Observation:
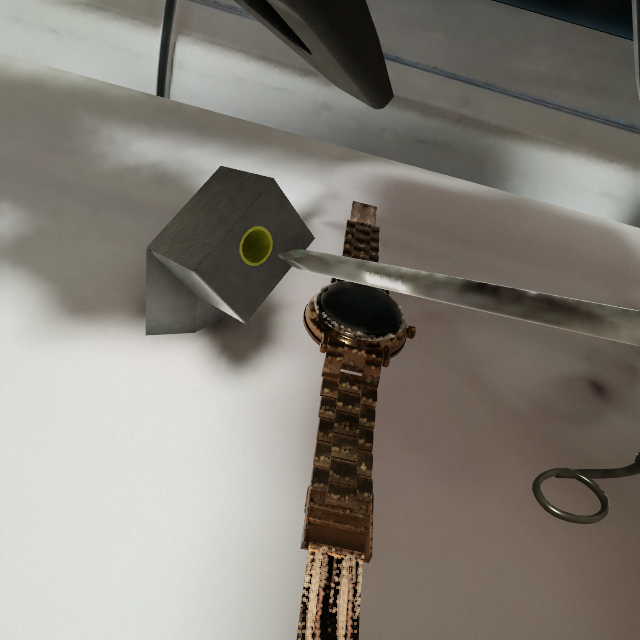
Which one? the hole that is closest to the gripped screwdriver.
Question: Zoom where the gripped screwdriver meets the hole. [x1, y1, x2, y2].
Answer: [220, 170, 360, 310]
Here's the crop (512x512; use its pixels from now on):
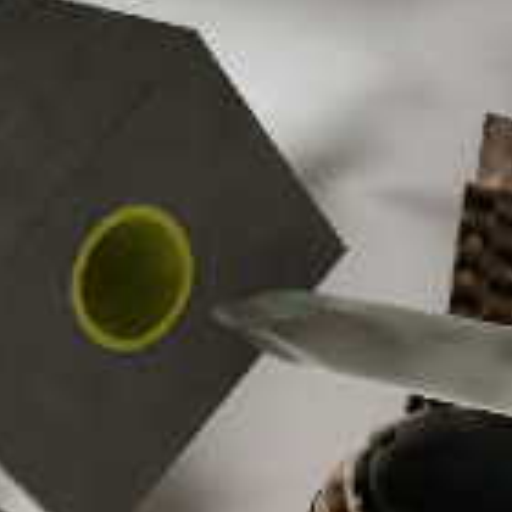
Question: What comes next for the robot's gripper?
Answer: Tilt the gripped screwdriver's rear end 6° toward the bottom of the picture, pivoting on its leading end. Then slide it straight in.
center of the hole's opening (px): x=133, y=279
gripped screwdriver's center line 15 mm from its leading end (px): x=354, y=339
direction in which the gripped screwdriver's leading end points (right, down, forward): [-0.68, -0.21, 0.70]
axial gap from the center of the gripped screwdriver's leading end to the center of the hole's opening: 10.6 mm
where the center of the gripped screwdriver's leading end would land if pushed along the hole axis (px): x=133, y=278
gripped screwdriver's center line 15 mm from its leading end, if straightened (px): x=349, y=363
